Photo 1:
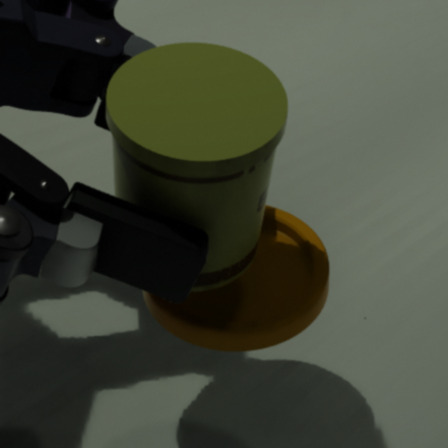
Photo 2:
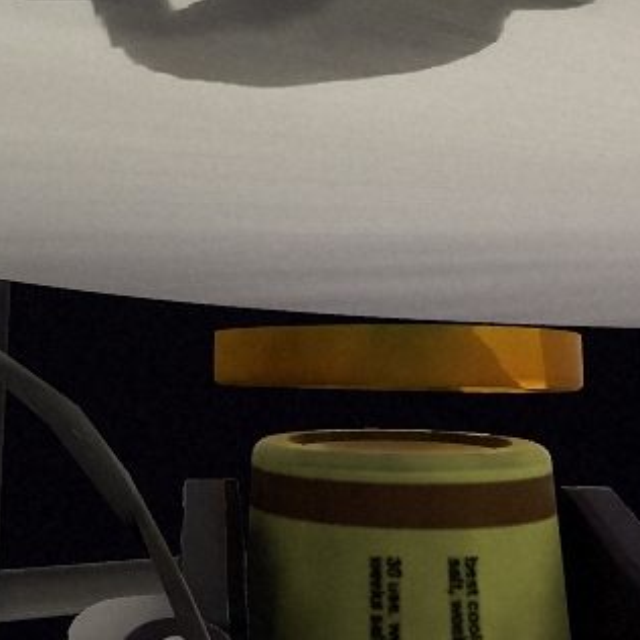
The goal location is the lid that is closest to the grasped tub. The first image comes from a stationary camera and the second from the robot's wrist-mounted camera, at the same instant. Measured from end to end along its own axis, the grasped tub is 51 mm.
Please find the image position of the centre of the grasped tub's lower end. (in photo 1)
(186,245)
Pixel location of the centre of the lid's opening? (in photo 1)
(235,264)
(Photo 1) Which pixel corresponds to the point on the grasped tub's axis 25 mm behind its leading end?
(191,175)
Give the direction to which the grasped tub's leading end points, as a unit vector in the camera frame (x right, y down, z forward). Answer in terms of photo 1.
[-0.10, 0.73, 0.68]
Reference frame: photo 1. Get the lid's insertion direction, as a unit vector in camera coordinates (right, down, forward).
[-0.03, 0.72, 0.69]
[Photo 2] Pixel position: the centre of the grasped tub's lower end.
(397,439)
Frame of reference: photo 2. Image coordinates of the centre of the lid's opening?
(393,387)
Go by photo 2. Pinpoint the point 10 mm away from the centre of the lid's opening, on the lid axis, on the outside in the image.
(394,460)
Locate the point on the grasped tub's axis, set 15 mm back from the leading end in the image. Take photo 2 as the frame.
(401,559)
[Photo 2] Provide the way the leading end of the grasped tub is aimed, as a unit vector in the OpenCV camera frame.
[0.00, -0.99, 0.14]
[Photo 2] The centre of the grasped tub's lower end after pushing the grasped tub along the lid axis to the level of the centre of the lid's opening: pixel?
(396,385)
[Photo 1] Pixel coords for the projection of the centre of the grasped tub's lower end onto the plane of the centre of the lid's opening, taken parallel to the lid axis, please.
(187,263)
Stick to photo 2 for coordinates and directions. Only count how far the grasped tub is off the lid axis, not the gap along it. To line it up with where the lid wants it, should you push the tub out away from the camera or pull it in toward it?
Push out
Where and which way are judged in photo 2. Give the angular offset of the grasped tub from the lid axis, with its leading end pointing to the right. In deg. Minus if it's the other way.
-1.0
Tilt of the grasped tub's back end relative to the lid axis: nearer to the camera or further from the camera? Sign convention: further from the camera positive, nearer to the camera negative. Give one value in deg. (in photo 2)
3.9
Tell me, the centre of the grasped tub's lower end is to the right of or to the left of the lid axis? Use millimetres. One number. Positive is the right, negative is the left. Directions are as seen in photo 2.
0.4
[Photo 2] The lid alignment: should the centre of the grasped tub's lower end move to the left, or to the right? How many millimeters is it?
0.4 mm left
